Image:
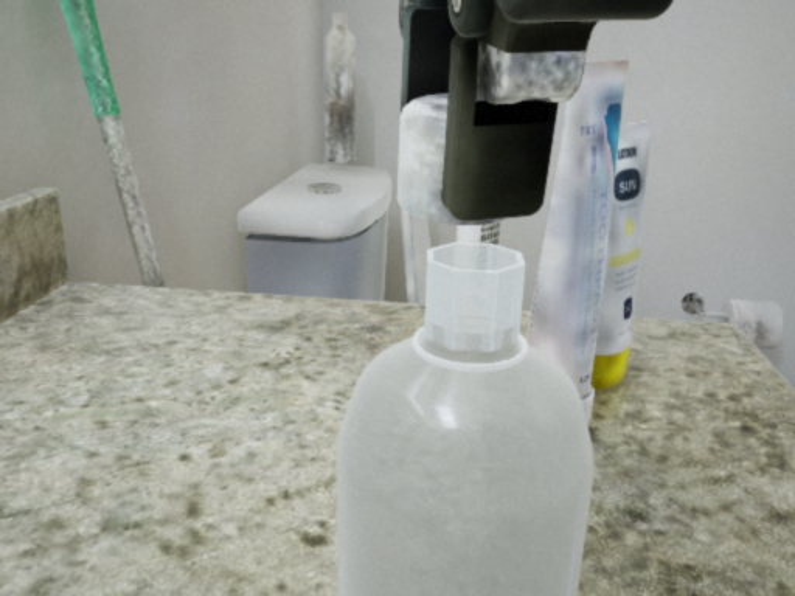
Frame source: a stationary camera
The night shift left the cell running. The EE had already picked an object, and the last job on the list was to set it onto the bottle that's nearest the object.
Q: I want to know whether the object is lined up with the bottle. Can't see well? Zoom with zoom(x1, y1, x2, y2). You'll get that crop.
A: zoom(330, 50, 580, 300)
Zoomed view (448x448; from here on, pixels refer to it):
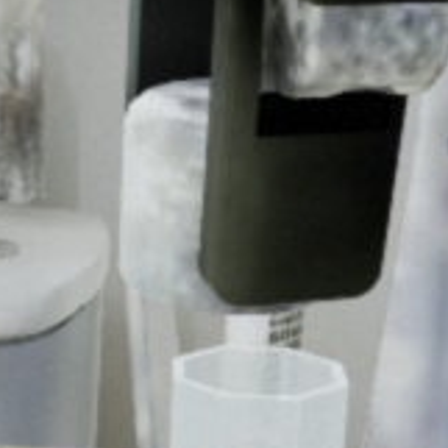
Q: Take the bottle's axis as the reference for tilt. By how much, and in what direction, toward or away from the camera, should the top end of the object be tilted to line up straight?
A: 10° away from the camera
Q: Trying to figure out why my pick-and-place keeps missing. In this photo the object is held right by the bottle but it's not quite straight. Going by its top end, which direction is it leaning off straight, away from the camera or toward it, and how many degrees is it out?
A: Toward the camera, 10°
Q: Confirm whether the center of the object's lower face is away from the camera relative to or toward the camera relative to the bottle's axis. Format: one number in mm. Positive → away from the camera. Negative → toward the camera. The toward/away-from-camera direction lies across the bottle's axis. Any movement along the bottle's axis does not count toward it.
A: 11.5
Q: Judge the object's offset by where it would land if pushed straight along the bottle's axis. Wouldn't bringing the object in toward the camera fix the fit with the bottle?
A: Yes
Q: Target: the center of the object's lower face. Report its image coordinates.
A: (226, 269)
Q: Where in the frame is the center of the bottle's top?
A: (258, 369)
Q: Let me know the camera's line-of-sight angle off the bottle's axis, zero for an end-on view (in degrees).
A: 73
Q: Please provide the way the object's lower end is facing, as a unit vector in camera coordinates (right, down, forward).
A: [-0.04, 0.86, 0.50]
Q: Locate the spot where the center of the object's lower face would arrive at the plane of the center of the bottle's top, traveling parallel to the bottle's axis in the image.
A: (222, 343)
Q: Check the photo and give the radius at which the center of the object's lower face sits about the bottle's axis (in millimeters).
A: 12.5
